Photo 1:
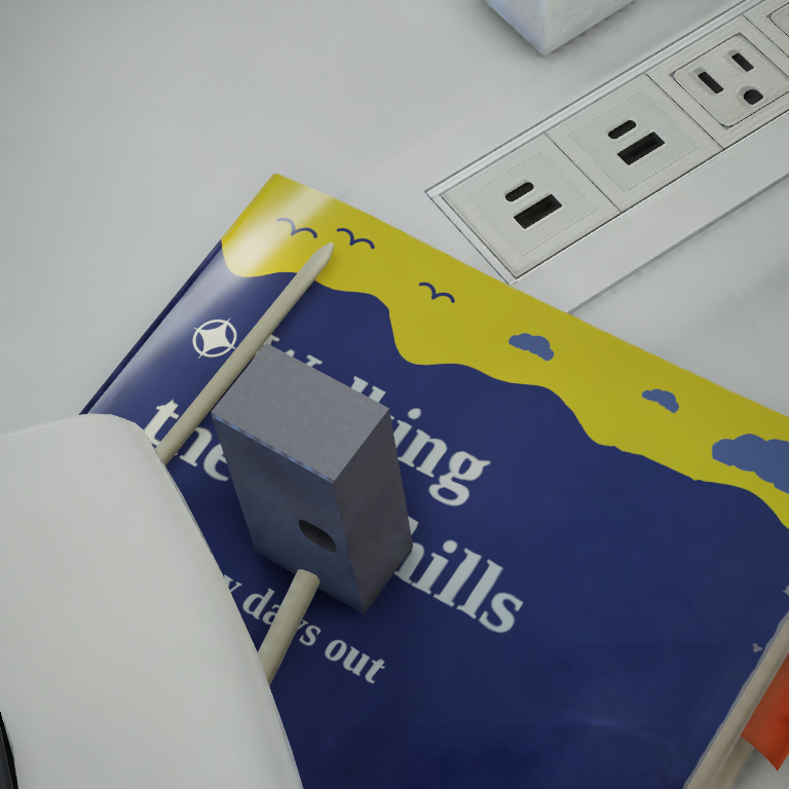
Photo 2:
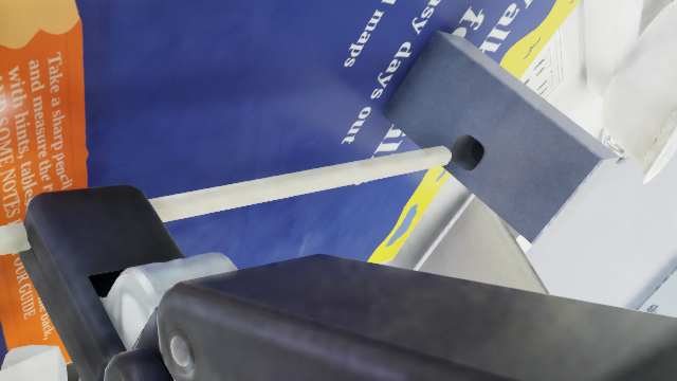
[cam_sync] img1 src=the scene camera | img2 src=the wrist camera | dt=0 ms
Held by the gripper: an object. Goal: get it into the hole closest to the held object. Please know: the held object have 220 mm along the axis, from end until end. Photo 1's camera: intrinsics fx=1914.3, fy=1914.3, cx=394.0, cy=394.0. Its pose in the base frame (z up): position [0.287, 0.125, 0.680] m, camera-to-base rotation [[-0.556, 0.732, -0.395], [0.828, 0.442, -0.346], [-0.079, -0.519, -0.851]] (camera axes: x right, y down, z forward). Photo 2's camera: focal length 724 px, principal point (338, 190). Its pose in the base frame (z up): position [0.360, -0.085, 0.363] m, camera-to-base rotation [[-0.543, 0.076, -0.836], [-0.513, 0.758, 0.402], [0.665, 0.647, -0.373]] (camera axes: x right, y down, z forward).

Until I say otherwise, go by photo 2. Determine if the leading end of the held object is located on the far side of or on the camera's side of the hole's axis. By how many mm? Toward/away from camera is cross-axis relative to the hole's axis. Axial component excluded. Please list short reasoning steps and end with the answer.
Photo 2: leading end at (444, 155), hole at (467, 152)
Photo 1: leading end at (309, 575), hole at (317, 536)
Let g be the gap along the axis, d the offset away from photo 2's camera, and s the offset downward in photo 2
s ≈ 0.3 mm
In photo 2 it looks 6.9 mm out along the axis: 0.39 g + 0.92 d = 6.9
In photo 1 it looks 8.0 mm out along the axis: 0.95 g + 0.14 d - 0.29 s = 8.0
Solving: g = 7.9 mm, d = 4.2 mm
Answer: 4.2 mm to the far side
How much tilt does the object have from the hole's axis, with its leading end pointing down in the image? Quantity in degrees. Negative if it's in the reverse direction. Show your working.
Leading end at (444, 155)
50 mm back along its center line: (331, 176)
If it were straight, that would be at (358, 162)
The difference has a component of 12.2 px down in the image
At about 4.03 px/mm, that's 12.2 / 4.03 = 3.0 mm
Its rear end leans asin(3.0 / 50) = 3° that way, so its leading end points up in the image
Answer: -3
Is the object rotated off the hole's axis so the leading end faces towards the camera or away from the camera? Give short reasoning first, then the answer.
Leading end at (444, 155)
50 mm back along its center line: (331, 176)
If it were straight, that would be at (358, 162)
The difference has a component of 29.0 px away from the camera
At about 3.39 px/mm, that's 29.0 / 3.39 = 8.6 mm
Its rear end leans asin(8.6 / 50) = 10° that way, so its leading end points towards the camera
Answer: towards
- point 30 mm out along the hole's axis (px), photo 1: (239, 640)
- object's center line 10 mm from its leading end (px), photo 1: (290, 614)
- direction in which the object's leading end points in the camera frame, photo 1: [0.41, -0.83, 0.37]
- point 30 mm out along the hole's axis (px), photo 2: (423, 156)
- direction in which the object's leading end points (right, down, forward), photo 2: [0.67, -0.14, 0.73]
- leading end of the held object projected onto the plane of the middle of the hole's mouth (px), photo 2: (454, 154)
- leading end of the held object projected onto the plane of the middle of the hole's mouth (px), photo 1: (329, 548)
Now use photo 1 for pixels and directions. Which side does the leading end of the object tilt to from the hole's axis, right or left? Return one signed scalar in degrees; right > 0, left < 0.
-10
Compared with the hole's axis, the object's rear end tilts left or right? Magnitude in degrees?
10 deg right
